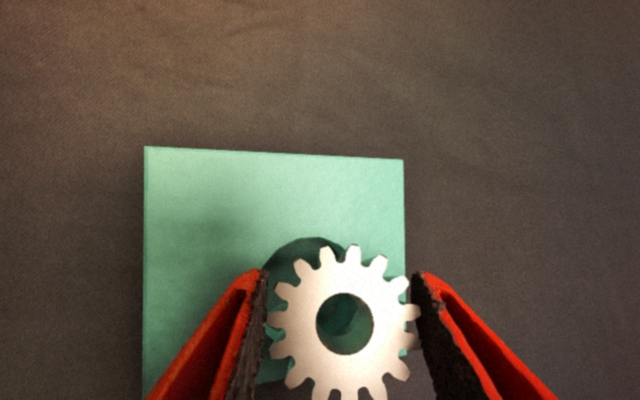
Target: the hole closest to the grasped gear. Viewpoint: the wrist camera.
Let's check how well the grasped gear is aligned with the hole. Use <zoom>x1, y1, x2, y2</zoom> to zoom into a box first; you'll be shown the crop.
<zoom>230, 150, 480, 400</zoom>
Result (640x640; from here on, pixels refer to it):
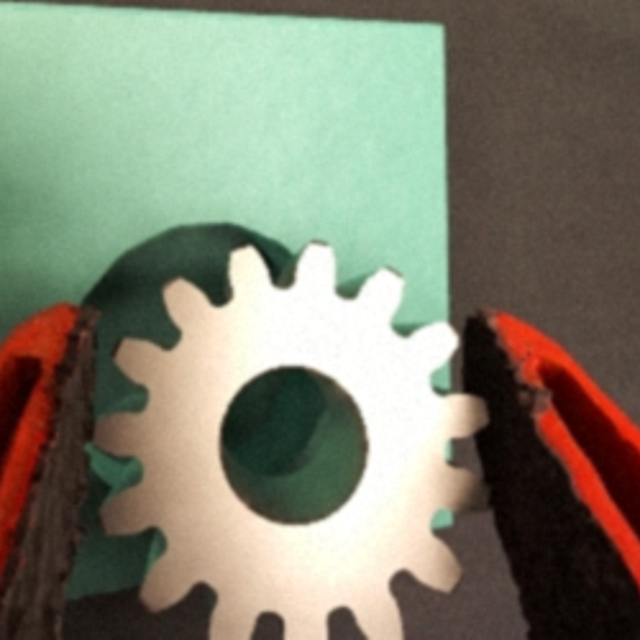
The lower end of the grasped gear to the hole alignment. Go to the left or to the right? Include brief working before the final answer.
Leading end at (273,417), hole at (206,365)
Gap along the axis ≈ 14.2 mm
Pushed straight in, it lands at (237,387)
Its miss has a component of 31.1 px to the right
Scale that way ≈ 6.28 px/mm
Offset = 31.1 / 6.28 = 5.0 mm
=> left
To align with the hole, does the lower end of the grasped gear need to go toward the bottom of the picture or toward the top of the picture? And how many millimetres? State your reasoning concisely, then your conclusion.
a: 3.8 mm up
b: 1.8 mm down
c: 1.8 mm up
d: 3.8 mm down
Leading end at (273,417), hole at (206,365)
Gap along the axis ≈ 14.2 mm
Pushed straight in, it lands at (237,387)
Its miss has a component of 25.1 px toward the bottom of the picture
Scale that way ≈ 6.66 px/mm
Offset = 25.1 / 6.66 = 3.8 mm
=> a
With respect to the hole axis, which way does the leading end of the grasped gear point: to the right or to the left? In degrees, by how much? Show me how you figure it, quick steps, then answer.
Leading end at (273,417)
20 mm back along its center line: (288,436)
If it were straight, that would be at (341,473)
The difference has a component of 48.3 px to the left
At about 8.27 px/mm, that's 48.3 / 8.27 = 5.8 mm
Its tail end leans asin(5.8 / 20) = 17° that way, so its leading end points to the right
=> right, 17°
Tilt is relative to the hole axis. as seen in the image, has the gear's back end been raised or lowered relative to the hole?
it's been raised.
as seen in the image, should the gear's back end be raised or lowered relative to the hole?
it should be lowered.
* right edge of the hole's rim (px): (335,353)
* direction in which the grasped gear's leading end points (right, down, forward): [-0.03, 0.25, 0.97]
